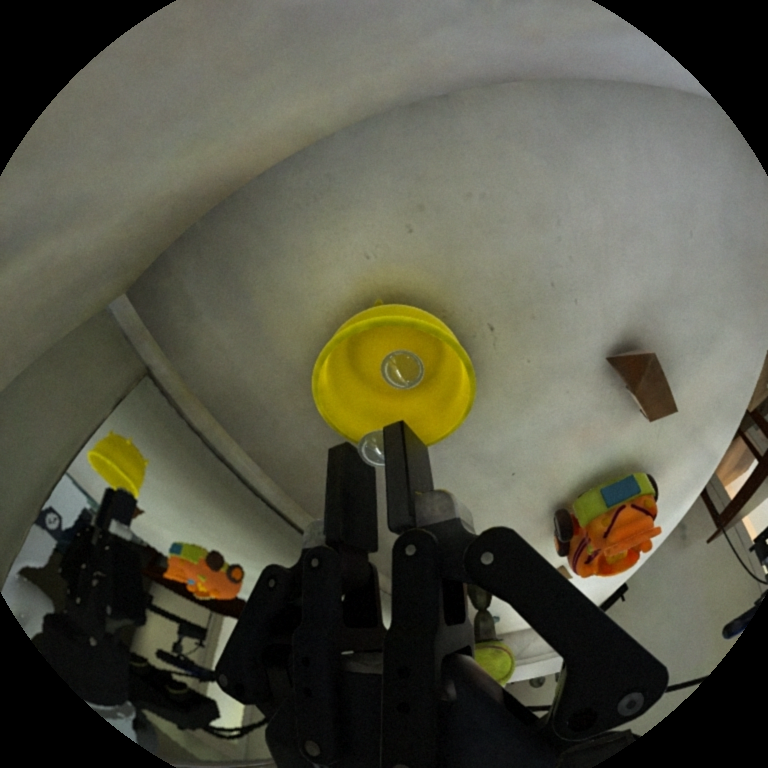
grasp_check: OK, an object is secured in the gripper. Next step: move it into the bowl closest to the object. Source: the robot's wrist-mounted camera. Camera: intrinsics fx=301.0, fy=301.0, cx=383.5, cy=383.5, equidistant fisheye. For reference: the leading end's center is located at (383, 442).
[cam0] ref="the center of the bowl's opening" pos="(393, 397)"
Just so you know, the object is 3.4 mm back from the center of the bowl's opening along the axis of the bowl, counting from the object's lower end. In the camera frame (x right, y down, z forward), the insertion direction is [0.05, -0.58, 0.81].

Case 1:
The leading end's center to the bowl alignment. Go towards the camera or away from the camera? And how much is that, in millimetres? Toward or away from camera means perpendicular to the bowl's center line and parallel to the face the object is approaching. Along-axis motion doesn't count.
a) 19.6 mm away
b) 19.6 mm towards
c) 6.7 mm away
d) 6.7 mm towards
b
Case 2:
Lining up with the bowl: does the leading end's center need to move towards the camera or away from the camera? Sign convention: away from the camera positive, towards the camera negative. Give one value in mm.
-19.6
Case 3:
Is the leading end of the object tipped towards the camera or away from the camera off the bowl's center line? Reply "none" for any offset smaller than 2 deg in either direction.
towards
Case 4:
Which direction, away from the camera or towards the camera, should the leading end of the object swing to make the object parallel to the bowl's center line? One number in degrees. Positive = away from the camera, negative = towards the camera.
7
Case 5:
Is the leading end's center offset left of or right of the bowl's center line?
left
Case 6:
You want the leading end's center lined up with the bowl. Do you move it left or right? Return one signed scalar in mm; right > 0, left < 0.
2.6
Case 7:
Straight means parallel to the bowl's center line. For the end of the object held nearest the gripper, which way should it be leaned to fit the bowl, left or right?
left
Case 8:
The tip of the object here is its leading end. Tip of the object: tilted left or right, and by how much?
Left by 4°
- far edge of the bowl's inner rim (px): (390, 449)
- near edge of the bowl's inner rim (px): (398, 326)
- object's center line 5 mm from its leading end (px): (384, 452)
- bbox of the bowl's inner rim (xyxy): [318, 327, 469, 448]
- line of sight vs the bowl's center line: 38 deg
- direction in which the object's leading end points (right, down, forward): [-0.02, -0.67, 0.74]
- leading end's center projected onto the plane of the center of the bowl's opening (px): (384, 435)
